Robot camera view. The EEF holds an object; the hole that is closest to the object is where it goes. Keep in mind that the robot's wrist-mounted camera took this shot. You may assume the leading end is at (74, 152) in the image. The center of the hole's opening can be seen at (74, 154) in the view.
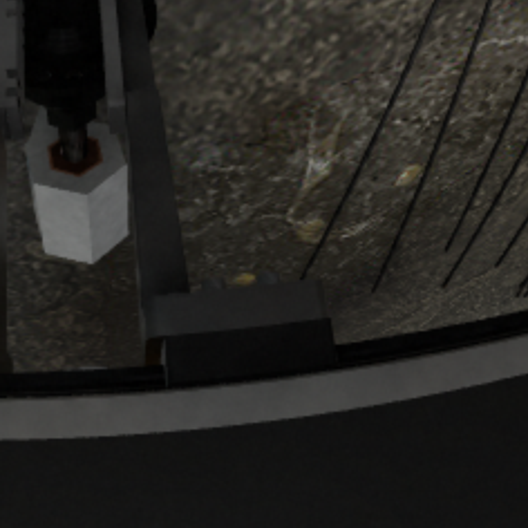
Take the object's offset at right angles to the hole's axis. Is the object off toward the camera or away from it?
toward
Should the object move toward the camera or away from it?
away
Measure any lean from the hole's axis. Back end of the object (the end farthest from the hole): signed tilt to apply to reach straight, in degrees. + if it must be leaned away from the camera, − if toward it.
6°
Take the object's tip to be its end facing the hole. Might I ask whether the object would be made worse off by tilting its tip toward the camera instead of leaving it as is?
No
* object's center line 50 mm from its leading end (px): (62, 29)
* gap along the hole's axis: 7 mm
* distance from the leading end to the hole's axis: 5 mm
